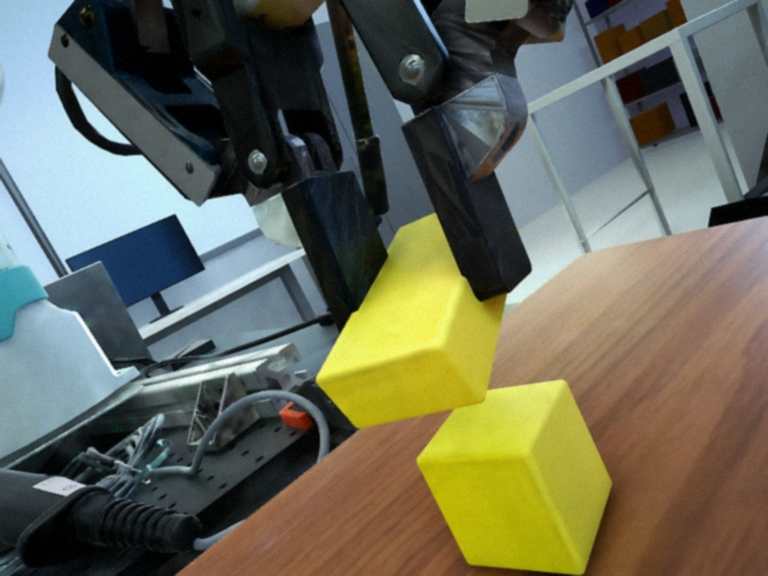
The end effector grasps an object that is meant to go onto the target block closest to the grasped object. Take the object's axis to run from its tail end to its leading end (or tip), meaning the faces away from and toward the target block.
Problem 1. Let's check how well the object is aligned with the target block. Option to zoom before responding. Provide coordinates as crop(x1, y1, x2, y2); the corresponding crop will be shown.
crop(310, 130, 670, 490)
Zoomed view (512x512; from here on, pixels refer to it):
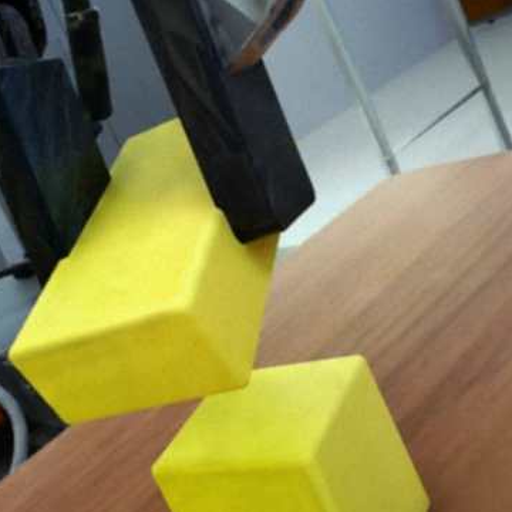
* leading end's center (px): (198, 270)
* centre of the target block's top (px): (257, 408)
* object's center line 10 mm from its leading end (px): (167, 221)
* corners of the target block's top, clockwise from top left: (221, 370), (367, 348), (306, 461), (143, 470)
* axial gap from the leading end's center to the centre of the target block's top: 24.0 mm
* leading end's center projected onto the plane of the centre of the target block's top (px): (259, 398)
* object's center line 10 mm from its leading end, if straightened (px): (171, 214)
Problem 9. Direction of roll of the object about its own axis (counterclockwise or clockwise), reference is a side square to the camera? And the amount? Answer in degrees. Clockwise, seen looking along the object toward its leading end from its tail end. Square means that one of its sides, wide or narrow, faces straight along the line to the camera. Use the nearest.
clockwise, 29.6 degrees
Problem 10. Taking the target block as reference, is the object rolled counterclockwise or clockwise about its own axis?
counterclockwise
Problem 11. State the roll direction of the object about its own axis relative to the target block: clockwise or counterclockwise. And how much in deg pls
counterclockwise, 8.9 degrees
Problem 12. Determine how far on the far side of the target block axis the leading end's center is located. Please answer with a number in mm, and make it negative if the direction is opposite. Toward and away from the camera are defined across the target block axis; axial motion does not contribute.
3.1
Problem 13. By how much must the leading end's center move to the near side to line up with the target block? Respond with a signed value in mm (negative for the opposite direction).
3.1
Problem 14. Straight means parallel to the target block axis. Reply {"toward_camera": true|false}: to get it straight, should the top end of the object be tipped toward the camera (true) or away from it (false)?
{"toward_camera": false}
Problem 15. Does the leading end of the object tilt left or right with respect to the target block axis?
right
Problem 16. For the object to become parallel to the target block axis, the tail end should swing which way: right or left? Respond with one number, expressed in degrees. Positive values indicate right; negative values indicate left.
6.4
